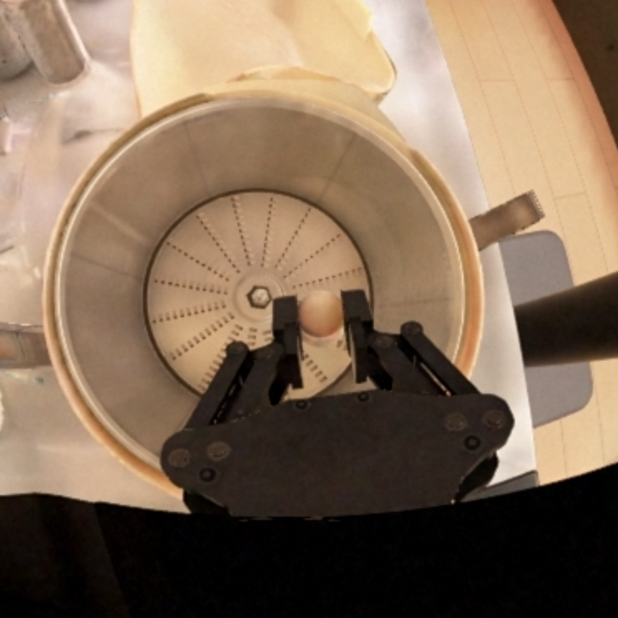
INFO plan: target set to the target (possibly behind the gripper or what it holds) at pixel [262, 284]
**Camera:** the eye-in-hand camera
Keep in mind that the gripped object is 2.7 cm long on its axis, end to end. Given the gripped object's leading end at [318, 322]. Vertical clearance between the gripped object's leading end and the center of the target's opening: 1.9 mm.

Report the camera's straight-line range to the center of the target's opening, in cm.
20.4 cm
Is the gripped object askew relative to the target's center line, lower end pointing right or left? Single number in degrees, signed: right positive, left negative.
7
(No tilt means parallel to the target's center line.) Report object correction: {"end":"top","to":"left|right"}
{"end":"top","to":"right"}
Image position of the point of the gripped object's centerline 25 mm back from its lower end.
[320, 314]
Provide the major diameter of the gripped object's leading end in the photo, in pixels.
54 px
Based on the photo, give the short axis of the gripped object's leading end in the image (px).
52 px
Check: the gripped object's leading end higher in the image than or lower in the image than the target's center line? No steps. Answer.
lower
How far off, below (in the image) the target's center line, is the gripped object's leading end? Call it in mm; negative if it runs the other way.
16.2
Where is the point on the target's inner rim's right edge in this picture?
[460, 280]
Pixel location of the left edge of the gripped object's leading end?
[291, 322]
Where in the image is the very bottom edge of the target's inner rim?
[261, 492]
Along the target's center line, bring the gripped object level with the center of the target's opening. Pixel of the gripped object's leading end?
[317, 322]
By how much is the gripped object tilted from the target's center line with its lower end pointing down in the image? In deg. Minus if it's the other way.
2
